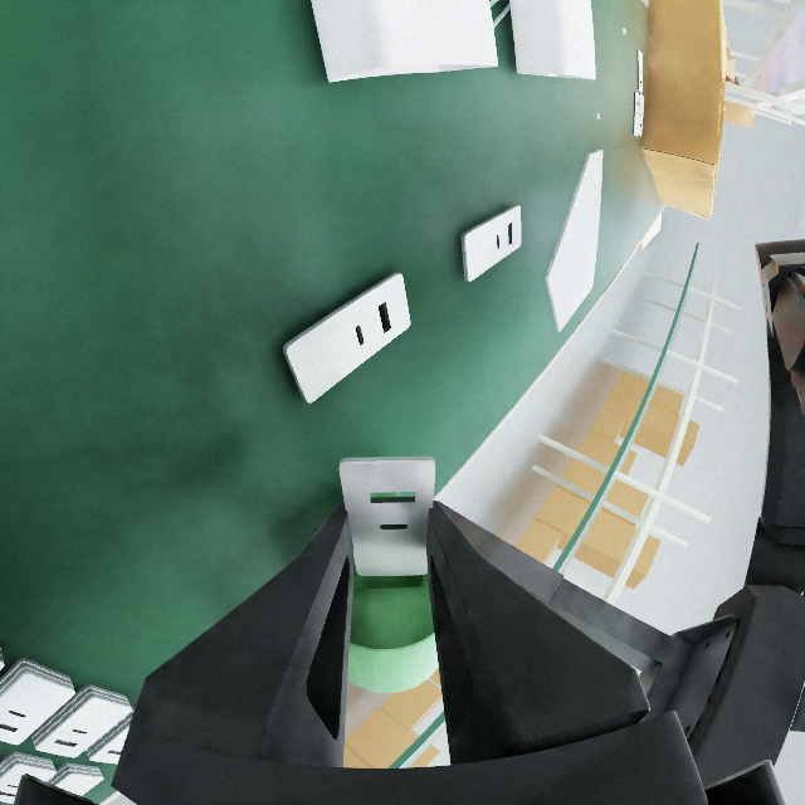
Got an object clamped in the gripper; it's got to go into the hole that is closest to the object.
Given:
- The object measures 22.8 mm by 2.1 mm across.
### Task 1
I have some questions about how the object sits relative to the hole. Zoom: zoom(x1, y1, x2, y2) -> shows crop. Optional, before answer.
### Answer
zoom(300, 440, 510, 650)
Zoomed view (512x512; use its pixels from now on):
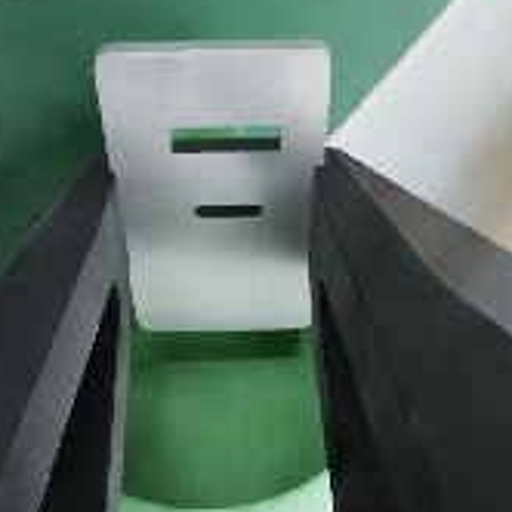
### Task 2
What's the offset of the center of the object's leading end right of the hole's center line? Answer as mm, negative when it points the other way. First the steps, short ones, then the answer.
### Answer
Leading end at (225, 324), hole at (204, 344)
Gap along the axis ≈ 2.7 mm
Pushed straight in, it lands at (225, 334)
Its miss has a component of 22.0 px right
Scale that way ≈ 7.48 px/mm
Offset = 22.0 / 7.48 = 2.9 mm
Answer: 2.9
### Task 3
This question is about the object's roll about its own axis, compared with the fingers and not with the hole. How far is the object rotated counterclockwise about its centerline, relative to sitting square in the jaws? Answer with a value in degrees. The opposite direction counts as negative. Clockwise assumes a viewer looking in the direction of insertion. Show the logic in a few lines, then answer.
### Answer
Across its leading end, its midline runs from (140, 324) to (310, 321)
Square in the fingers, that would run from (140, 325) to (310, 320)
So it's rolled about 0°
Answer: 0
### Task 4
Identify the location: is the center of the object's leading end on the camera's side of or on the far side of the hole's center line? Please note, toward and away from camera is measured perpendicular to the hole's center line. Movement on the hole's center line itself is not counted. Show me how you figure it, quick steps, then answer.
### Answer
Leading end at (225, 324), hole at (204, 344)
Gap along the axis ≈ 2.7 mm
Pushed straight in, it lands at (225, 334)
Its miss has a component of 9.9 px away from the camera
Scale that way ≈ 6.19 px/mm
Offset = 9.9 / 6.19 = 1.6 mm
Answer: far side
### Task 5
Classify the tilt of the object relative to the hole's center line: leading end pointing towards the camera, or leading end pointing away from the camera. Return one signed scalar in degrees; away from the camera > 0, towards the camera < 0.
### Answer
1
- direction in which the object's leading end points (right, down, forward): [0.01, 0.82, 0.57]
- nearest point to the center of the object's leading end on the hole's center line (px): (203, 334)
